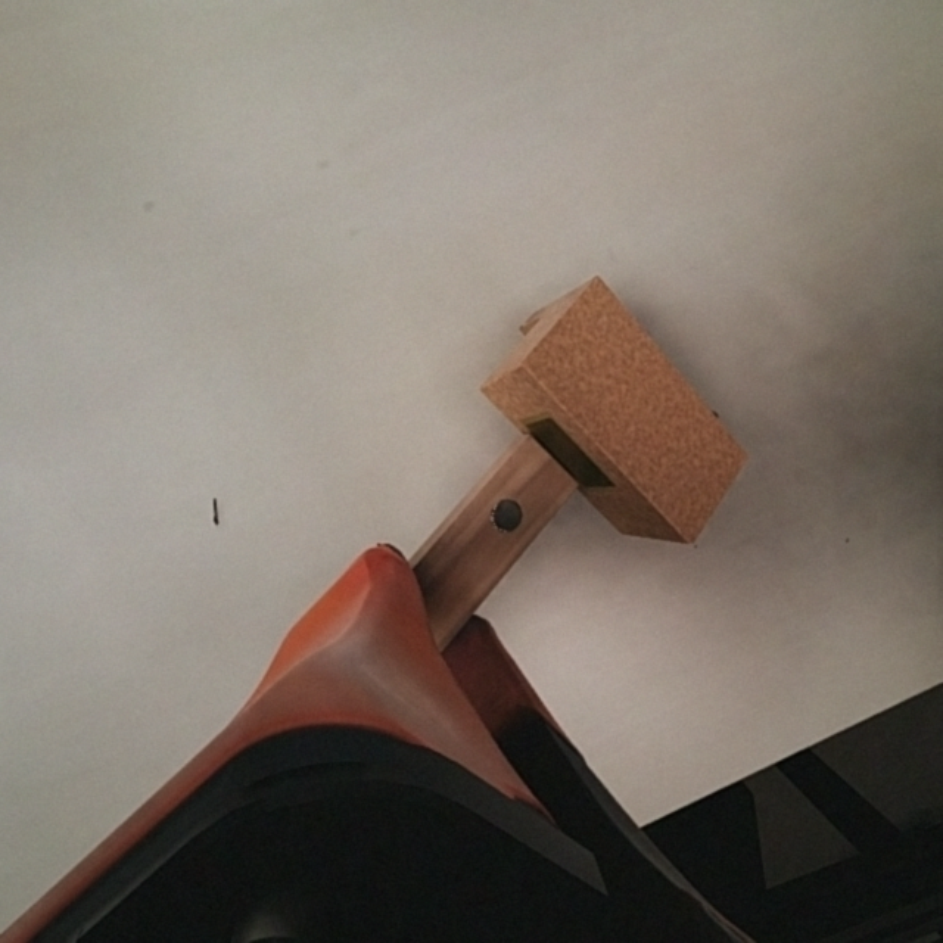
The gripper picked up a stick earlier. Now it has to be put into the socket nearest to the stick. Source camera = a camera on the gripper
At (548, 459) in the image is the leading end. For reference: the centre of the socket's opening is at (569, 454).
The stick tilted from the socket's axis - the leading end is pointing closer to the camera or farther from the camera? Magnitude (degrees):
4.7° closer

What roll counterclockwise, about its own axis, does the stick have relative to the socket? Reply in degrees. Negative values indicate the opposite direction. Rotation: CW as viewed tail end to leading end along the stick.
0.0

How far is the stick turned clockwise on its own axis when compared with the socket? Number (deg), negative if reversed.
0.0

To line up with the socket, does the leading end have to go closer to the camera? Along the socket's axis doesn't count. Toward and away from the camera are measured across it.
yes

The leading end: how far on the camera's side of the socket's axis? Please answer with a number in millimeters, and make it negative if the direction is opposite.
-5.2

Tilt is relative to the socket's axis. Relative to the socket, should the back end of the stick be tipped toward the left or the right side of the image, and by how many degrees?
Toward the right side, 1.9 degrees

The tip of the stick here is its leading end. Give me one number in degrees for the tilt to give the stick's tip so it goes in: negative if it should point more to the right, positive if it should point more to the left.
+1.9°
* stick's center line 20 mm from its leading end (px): (495, 522)
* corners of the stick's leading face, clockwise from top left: (518, 434), (530, 432), (580, 484), (565, 482)
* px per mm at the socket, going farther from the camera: 1.8
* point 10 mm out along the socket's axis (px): (544, 487)
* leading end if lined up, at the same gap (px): (565, 460)
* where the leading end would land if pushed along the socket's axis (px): (553, 453)
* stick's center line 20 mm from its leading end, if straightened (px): (498, 522)
